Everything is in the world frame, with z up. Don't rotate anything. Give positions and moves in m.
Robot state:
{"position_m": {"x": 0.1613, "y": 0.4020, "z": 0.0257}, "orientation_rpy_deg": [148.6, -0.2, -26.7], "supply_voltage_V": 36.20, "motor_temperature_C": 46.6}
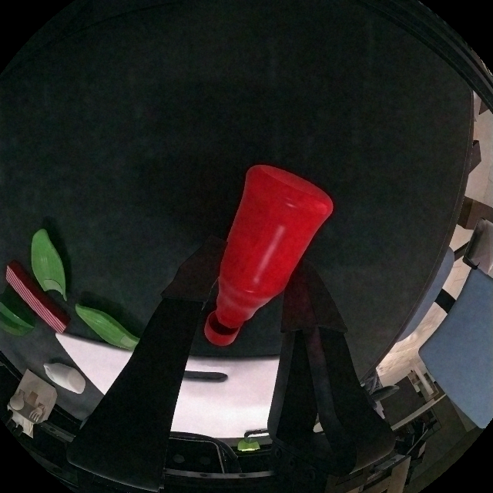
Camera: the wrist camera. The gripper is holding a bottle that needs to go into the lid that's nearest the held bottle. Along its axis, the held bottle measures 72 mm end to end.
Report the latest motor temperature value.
46.6 C
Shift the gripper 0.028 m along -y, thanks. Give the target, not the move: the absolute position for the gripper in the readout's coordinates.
{"x": 0.1613, "y": 0.3740, "z": 0.0257}
